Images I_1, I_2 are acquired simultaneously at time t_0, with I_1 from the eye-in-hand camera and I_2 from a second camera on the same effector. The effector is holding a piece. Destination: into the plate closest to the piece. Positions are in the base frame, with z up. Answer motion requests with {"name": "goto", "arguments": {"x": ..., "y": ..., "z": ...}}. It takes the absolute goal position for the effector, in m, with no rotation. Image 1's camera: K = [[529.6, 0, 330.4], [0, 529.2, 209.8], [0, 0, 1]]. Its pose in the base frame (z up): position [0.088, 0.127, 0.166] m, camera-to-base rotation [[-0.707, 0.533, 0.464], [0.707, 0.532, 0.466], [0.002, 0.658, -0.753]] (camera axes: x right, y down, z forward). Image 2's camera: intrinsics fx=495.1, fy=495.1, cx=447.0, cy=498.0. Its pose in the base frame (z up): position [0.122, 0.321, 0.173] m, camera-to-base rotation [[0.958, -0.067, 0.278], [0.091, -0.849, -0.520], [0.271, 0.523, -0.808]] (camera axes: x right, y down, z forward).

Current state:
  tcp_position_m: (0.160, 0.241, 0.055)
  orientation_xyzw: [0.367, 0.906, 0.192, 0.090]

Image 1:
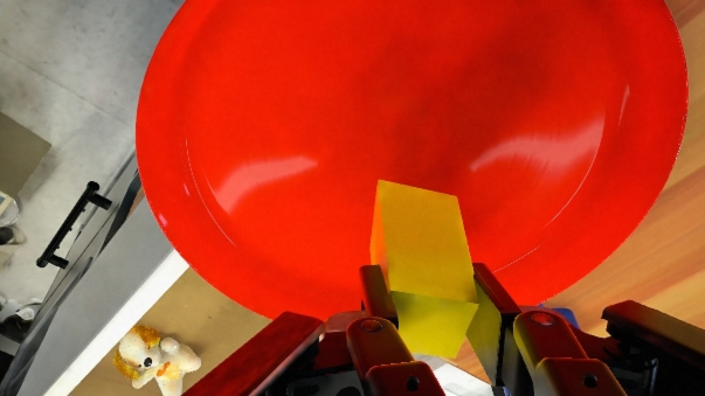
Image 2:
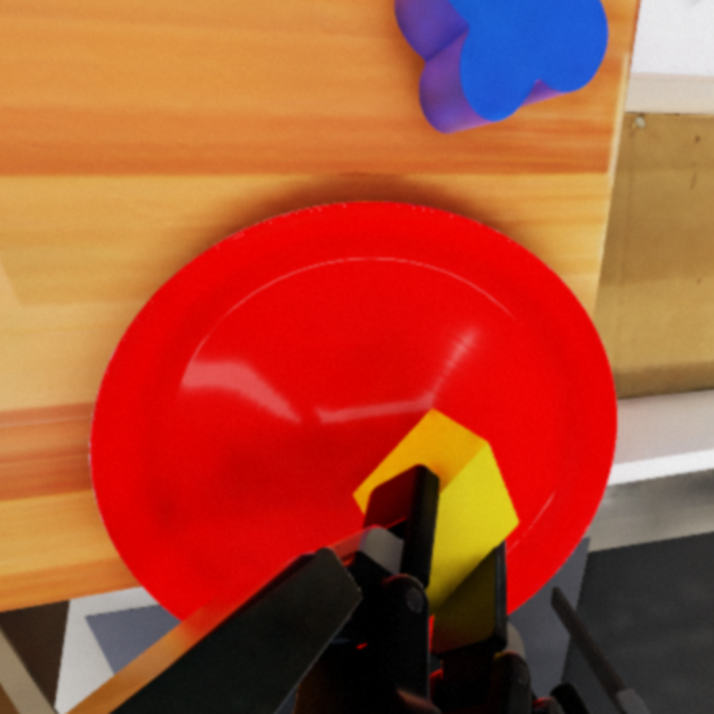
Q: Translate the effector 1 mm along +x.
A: {"name": "goto", "arguments": {"x": 0.161, "y": 0.241, "z": 0.055}}

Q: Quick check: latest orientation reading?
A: [0.367, 0.906, 0.192, 0.090]
